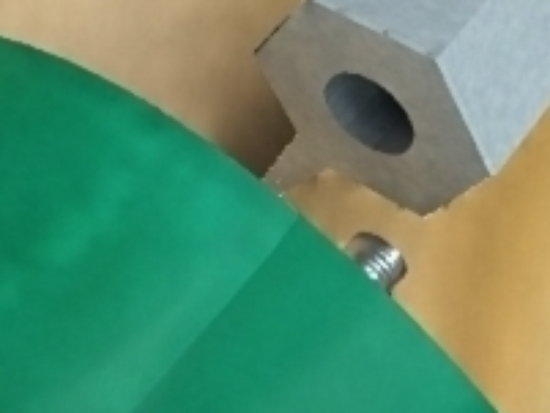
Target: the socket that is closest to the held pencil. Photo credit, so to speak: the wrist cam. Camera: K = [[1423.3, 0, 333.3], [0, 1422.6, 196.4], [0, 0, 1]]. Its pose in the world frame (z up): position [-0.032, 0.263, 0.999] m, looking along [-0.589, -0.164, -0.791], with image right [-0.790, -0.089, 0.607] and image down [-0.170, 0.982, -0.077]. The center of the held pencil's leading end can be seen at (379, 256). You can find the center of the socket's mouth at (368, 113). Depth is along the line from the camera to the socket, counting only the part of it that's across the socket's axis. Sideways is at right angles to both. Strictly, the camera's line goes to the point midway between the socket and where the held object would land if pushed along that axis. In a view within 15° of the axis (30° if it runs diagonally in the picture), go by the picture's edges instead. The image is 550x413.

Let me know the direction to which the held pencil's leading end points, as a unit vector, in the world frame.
[-0.63, -0.78, -0.01]
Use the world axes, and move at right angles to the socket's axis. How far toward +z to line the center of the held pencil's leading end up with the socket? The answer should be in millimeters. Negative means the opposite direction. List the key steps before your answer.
Move to the right ≈ -11.6 mm, along [-0.71, 0.56, 0.43]
Move further from the camera ≈ -10.7 mm, along [-0.34, 0.27, -0.90]
z: -11.6 × 0.43 + -10.7 × -0.9 = 4.6 mm
Answer: 4.6
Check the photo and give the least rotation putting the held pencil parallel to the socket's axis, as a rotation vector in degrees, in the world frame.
[0, 0, 1]
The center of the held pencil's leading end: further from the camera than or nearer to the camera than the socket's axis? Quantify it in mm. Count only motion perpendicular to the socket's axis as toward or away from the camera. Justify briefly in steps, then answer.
Leading end at (379, 256), socket at (368, 113)
Gap along the axis ≈ 7.7 mm
Pushed straight in, it lands at (413, 212)
Its miss has a component of 47.9 px further from the camera
Scale that way ≈ 4.49 px/mm
Offset = 47.9 / 4.49 = 10.7 mm
Answer: 10.7 mm further
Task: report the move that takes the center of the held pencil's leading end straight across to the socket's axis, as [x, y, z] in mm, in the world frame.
[11.8, -9.3, 4.6]
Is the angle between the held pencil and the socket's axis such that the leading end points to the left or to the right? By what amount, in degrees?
0°
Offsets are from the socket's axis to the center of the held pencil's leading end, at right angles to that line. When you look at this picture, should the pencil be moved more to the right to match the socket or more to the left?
left
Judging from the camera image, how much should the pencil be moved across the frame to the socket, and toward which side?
11.6 mm toward the left
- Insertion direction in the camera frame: [0.56, -0.67, 0.49]
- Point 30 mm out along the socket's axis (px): (211, 295)
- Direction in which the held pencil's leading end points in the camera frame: [0.56, -0.65, 0.51]
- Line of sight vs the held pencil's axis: 60°
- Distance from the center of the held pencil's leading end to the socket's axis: 15.8 mm
